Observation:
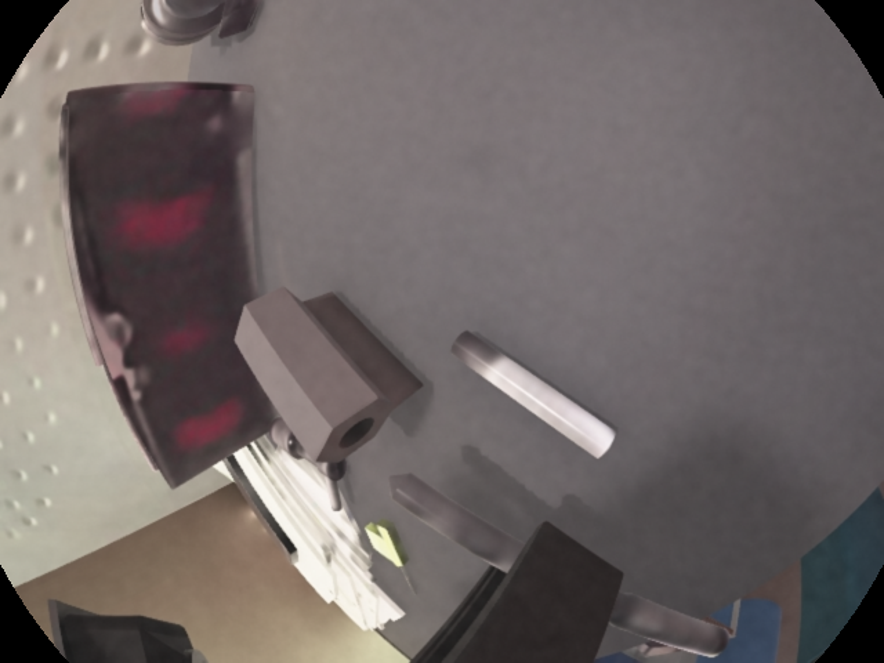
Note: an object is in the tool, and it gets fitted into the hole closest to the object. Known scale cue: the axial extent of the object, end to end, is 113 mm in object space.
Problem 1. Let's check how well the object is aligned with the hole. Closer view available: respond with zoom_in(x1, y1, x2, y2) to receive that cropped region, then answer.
zoom_in(270, 350, 510, 590)
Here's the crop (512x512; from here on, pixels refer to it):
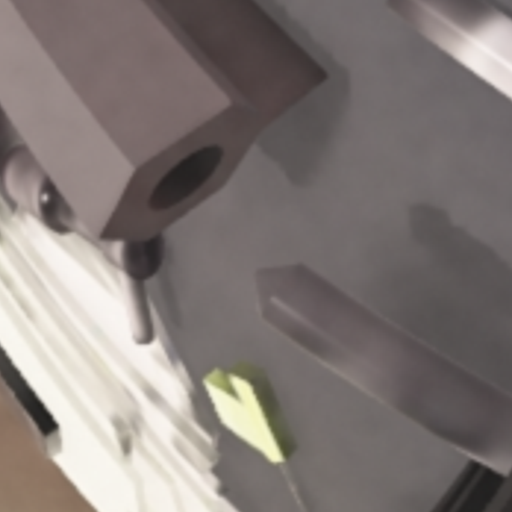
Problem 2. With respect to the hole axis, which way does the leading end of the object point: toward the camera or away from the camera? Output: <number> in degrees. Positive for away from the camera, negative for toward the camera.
-2
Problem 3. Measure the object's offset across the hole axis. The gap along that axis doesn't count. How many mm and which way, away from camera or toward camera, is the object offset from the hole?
3 mm toward the camera.
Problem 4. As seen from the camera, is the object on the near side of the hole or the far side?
near
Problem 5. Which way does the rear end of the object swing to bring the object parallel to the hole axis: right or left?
Left
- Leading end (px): (255, 272)
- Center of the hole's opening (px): (185, 178)
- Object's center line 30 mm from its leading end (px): (489, 425)
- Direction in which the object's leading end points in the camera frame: [-0.82, -0.51, 0.25]
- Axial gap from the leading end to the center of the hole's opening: 0.014 m
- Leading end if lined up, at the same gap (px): (267, 269)
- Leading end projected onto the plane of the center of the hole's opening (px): (172, 177)
